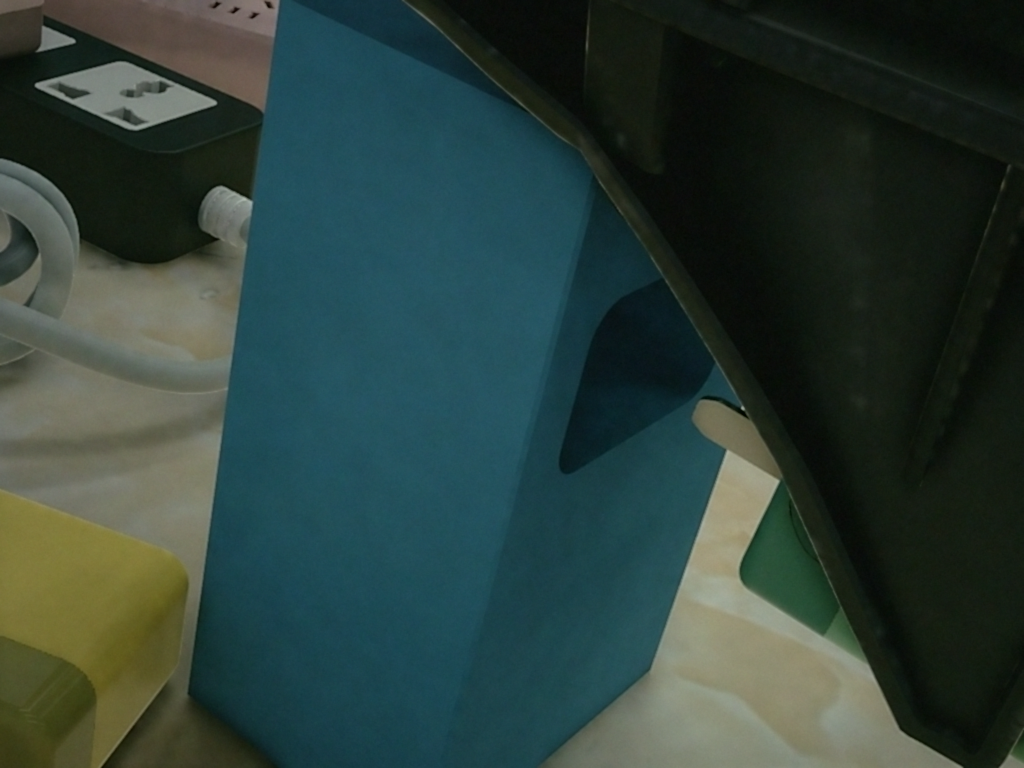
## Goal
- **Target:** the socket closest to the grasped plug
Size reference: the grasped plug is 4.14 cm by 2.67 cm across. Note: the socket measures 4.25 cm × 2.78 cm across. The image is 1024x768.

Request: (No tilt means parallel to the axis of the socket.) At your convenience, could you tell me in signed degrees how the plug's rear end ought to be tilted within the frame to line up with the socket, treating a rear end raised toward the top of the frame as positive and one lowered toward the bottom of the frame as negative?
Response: +2°
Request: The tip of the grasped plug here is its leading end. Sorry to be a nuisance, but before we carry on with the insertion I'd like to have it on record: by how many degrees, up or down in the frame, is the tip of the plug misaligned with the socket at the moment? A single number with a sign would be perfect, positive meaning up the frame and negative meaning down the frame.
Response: +2°
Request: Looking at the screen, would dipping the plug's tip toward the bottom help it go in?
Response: Yes
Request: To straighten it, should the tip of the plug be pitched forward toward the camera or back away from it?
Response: The tip should be pitched back away from the camera.
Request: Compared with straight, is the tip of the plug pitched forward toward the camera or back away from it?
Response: The tip is pitched forward toward the camera.
